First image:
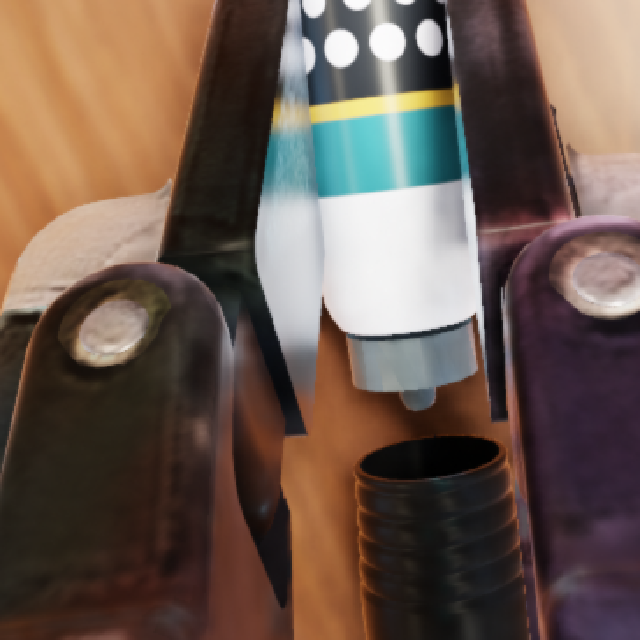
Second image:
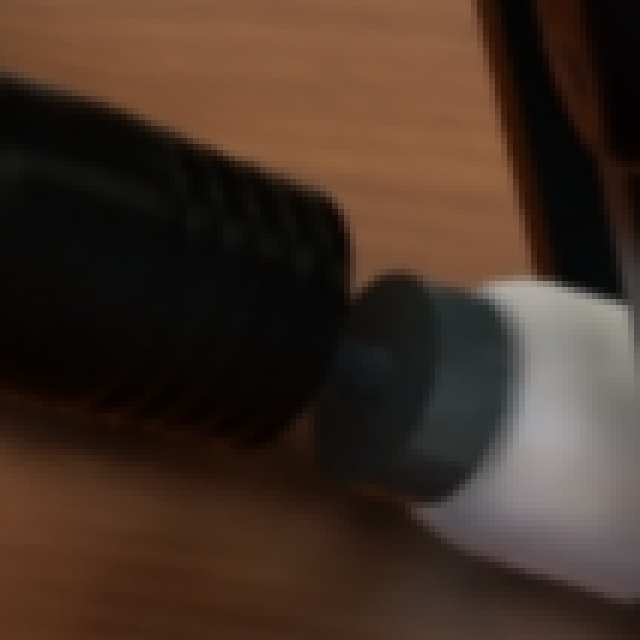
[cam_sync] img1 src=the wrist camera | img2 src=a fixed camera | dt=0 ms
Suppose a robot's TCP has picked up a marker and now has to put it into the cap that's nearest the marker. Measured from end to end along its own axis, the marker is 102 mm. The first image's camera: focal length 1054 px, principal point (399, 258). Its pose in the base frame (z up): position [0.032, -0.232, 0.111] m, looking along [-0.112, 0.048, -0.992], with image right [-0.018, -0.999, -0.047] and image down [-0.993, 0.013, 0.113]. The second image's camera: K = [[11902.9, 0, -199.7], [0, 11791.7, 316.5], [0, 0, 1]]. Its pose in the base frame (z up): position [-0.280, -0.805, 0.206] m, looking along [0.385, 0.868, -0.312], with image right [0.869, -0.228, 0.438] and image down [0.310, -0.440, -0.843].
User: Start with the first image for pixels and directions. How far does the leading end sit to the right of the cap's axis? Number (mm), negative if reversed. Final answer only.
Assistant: 0

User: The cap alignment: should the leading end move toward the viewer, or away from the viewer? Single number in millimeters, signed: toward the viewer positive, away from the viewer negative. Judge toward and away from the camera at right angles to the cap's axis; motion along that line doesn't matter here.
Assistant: 2

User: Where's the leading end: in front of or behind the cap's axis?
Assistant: behind

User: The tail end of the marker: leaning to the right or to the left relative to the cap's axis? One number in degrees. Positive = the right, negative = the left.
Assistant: -0.3

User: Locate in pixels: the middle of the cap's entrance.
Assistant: (429, 456)

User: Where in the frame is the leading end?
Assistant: (420, 410)

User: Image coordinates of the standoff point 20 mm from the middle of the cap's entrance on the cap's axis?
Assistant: (405, 259)

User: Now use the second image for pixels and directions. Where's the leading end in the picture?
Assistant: (320, 362)

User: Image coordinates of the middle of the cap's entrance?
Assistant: (274, 320)

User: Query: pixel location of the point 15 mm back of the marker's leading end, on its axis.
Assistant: (536, 428)

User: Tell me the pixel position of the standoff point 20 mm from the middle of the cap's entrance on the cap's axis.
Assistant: (562, 411)

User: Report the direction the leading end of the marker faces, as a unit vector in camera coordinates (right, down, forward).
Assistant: [-0.84, -0.25, -0.48]

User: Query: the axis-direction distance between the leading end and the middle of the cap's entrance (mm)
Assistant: 4

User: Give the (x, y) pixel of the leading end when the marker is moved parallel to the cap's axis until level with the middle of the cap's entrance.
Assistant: (257, 342)

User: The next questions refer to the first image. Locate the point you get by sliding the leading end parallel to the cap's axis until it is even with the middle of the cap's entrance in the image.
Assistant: (425, 451)
